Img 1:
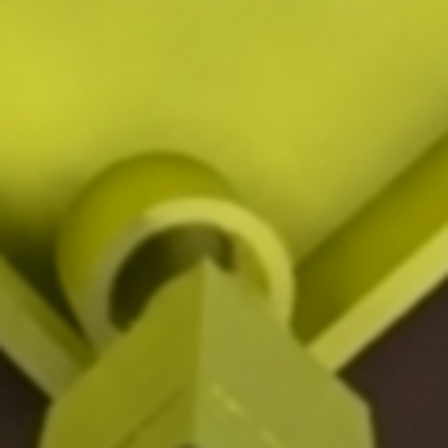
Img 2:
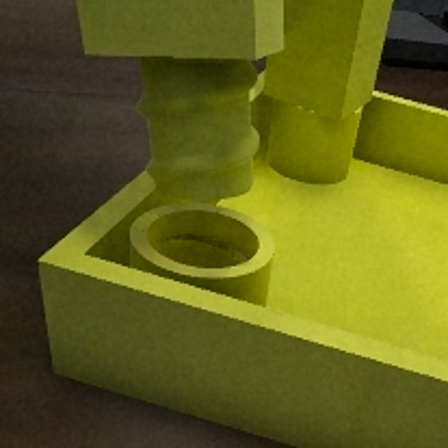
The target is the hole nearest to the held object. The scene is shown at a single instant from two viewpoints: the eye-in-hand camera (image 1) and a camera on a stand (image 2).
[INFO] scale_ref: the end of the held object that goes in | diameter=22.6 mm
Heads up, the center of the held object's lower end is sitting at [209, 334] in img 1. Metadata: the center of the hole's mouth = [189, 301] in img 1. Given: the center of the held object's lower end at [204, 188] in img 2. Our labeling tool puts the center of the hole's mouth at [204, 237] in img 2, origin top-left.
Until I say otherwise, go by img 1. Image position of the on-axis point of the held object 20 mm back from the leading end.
[206, 390]
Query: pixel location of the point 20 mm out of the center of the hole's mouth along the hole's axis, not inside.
[221, 350]
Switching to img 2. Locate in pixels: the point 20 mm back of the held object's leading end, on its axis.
[196, 82]
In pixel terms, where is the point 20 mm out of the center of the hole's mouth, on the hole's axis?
[209, 150]
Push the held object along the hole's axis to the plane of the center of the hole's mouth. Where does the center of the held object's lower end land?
[201, 238]
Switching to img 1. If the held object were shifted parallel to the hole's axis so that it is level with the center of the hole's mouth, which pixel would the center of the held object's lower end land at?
[190, 306]
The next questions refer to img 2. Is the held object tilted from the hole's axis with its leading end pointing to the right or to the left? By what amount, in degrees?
8° right
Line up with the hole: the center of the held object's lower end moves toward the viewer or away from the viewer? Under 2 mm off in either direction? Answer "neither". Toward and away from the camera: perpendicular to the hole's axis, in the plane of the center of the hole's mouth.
neither
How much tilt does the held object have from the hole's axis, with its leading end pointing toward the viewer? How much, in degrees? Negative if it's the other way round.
12
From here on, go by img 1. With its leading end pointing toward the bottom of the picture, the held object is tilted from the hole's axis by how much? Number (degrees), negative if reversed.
-1
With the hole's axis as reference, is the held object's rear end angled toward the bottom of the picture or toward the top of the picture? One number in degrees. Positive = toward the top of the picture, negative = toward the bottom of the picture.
-1
